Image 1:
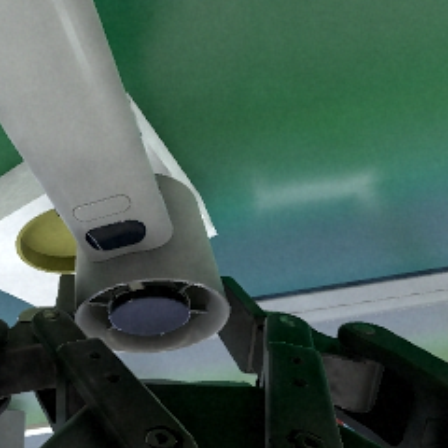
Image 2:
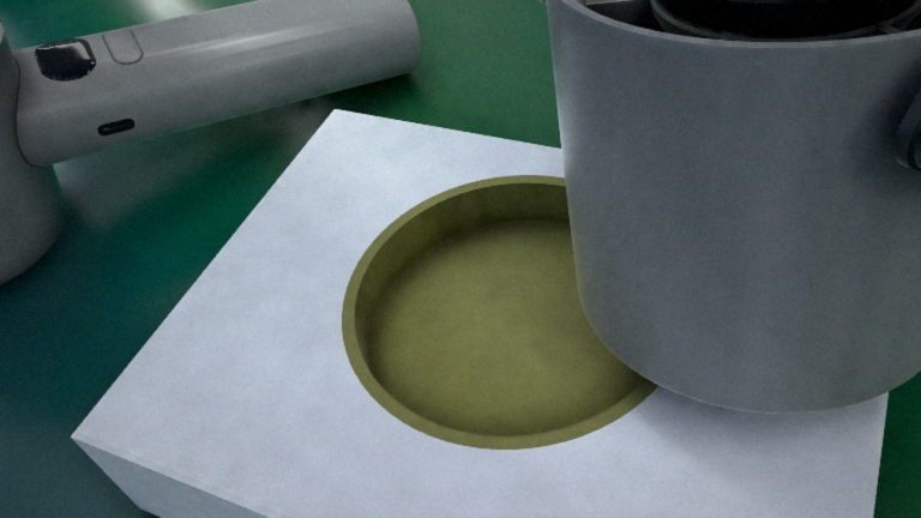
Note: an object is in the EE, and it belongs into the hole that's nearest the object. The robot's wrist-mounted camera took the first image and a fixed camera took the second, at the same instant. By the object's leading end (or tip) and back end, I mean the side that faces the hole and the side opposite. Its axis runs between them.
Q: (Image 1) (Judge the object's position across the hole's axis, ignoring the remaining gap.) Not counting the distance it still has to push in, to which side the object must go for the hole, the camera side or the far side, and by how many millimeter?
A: To the far side, 22.7 mm.

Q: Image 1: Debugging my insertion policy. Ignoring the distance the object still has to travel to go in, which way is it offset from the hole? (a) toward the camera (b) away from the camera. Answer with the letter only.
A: a

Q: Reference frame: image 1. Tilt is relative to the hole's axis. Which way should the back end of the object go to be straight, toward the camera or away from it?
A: Away from the camera, by 5°.

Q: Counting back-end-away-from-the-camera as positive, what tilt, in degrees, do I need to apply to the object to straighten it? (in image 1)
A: 5 degrees

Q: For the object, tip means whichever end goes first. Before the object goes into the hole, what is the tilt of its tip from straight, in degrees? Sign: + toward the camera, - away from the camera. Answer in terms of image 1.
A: -5°

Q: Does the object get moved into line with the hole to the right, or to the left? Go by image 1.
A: left

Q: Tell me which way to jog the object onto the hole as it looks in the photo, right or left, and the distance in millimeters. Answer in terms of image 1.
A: Left, 32.6 millimeters

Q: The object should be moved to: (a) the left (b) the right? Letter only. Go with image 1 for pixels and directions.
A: a

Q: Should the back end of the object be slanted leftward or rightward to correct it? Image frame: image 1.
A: It should be slanted rightward.

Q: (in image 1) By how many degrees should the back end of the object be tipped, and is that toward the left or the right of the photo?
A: 7°, toward the right.
